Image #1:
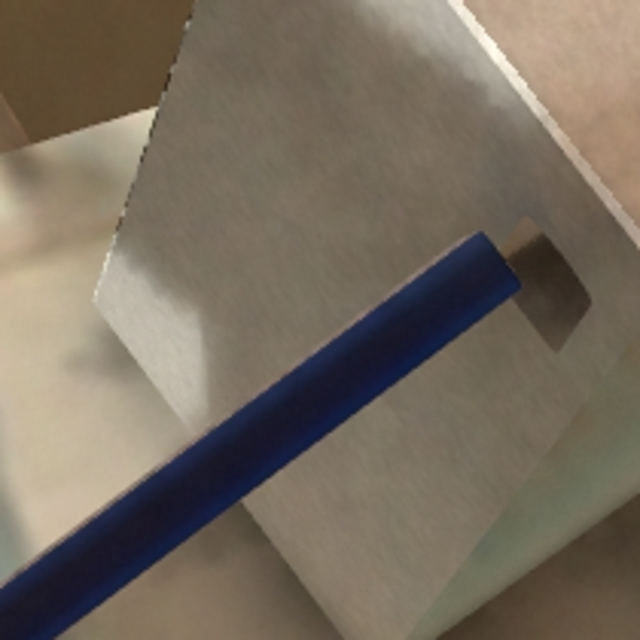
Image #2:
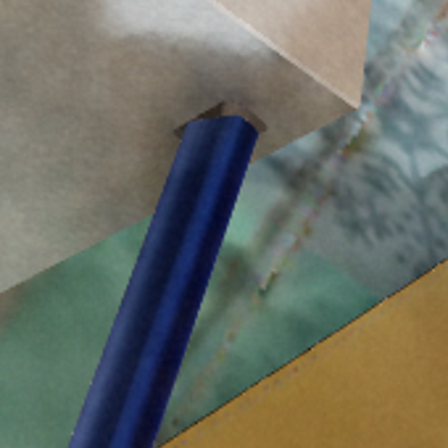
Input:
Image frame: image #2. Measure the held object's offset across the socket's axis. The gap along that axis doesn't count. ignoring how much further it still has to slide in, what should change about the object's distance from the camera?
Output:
make it farther
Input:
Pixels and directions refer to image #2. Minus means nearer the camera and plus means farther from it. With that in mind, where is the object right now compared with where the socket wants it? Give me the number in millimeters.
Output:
-4.5 mm
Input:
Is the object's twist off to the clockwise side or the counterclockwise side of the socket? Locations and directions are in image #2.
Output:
clockwise
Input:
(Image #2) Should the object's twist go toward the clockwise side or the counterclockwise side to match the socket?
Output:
counterclockwise
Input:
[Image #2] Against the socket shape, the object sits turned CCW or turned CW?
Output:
CW
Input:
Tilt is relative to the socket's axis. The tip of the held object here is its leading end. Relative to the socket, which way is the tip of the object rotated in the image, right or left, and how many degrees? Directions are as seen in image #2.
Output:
Right, 7 degrees
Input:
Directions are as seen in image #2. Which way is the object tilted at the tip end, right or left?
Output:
Right
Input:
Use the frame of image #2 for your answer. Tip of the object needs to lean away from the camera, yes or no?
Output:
Yes
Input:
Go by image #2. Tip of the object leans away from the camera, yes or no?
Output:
No
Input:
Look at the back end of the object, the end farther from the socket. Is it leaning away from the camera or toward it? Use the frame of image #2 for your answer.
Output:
Away
